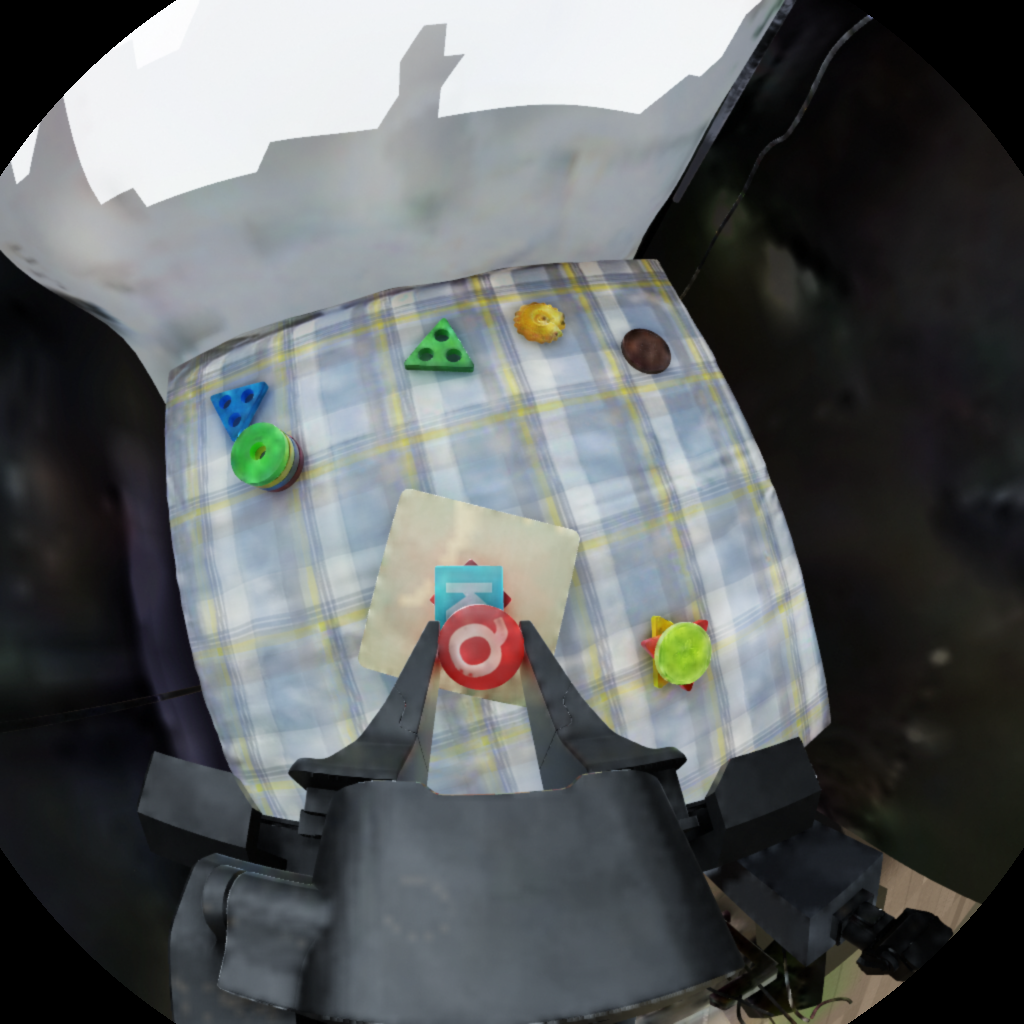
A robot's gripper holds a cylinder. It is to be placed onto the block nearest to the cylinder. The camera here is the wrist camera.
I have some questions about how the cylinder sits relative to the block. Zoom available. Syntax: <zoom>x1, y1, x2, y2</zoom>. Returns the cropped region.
<zoom>330, 490, 600, 760</zoom>
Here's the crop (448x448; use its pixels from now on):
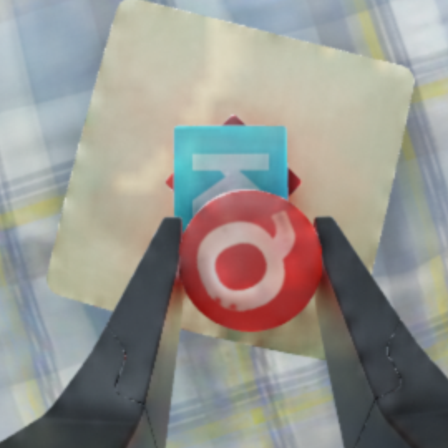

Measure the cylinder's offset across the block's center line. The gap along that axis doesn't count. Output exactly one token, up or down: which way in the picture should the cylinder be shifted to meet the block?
up

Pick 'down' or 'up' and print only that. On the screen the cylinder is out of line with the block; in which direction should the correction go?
up

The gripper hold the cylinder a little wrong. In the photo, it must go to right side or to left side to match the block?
Left side

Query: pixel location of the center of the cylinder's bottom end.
(246, 249)

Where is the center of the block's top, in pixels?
(230, 182)

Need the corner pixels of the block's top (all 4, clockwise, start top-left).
(172, 124), (287, 124), (289, 239), (173, 240)

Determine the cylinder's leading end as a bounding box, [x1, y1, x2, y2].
[185, 189, 306, 308]

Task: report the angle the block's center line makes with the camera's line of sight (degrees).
1°

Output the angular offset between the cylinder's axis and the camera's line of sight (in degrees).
6°

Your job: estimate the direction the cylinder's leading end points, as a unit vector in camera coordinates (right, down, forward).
[-0.11, 0.21, 0.97]

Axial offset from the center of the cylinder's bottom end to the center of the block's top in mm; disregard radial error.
Hard to tell when looking along the axis: probably 0 to 9 mm. A look from the side would settle it.

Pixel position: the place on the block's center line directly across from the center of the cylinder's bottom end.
(230, 182)

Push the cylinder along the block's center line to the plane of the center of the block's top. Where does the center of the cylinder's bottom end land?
(245, 248)
